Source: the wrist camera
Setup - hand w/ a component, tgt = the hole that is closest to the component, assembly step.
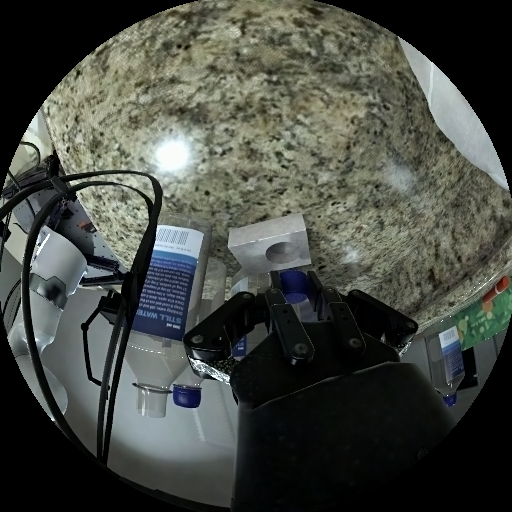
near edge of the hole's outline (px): (281, 242)
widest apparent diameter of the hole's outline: 36 px
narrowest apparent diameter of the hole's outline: 22 px
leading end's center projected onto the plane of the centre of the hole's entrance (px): (288, 255)
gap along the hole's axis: 27.0 mm
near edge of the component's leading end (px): (290, 269)
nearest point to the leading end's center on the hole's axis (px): (285, 276)
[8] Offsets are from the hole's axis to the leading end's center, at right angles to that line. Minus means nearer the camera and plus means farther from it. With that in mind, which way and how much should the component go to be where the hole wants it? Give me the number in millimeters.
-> -3.8 mm
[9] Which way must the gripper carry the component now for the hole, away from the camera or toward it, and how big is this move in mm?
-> Toward the camera, 3.8 mm.
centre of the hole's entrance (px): (283, 253)
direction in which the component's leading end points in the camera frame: [0.03, -0.80, 0.61]
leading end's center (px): (291, 277)
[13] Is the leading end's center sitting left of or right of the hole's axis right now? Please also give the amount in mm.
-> 5.0 mm right
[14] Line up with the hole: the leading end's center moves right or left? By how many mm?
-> 5.0 mm left
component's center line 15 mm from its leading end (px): (292, 292)
